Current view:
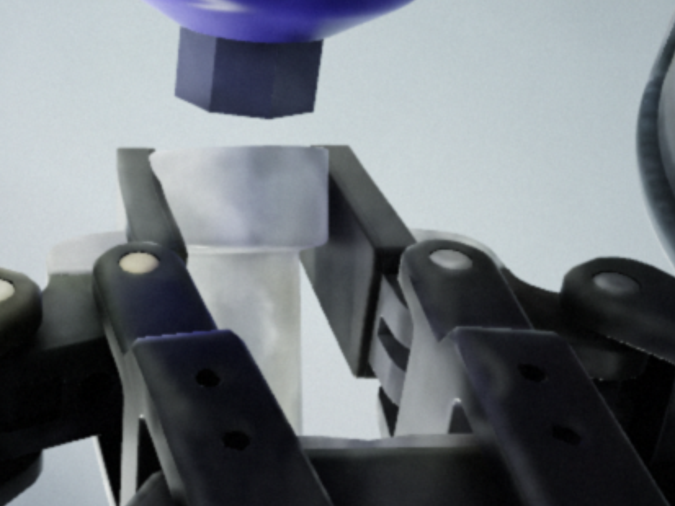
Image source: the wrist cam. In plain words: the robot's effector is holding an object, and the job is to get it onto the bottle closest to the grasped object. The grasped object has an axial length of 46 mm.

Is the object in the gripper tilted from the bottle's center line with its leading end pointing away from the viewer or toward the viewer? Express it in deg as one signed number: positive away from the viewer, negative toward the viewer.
+23
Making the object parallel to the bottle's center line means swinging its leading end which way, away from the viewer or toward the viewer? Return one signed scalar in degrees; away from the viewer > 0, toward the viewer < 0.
-23
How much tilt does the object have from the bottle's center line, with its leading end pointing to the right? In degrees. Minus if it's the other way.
-8
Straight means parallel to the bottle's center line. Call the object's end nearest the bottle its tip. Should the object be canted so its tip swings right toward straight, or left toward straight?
Right
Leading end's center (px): (237, 151)
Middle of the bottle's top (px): (245, 96)
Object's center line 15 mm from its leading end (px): (240, 244)
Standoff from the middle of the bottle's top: 9 mm
